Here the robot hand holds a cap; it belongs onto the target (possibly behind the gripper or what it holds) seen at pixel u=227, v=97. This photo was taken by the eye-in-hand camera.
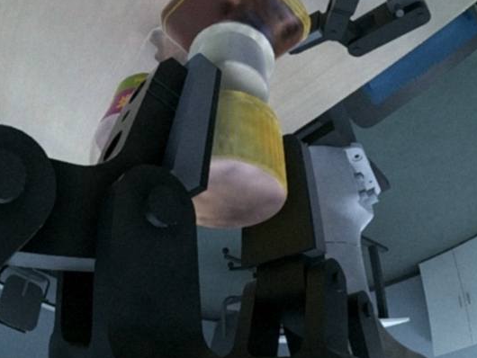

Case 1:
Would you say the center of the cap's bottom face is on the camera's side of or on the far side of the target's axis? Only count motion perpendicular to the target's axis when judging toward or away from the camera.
Far side
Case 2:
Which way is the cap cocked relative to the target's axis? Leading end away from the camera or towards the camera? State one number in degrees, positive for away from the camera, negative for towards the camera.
0
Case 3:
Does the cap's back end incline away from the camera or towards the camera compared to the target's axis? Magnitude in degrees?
0 deg
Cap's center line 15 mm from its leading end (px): (222, 176)
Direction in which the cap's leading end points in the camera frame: [0.04, -0.72, 0.70]
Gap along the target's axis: 12.4 mm
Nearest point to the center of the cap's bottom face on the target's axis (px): (225, 124)
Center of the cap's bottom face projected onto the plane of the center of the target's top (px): (227, 107)
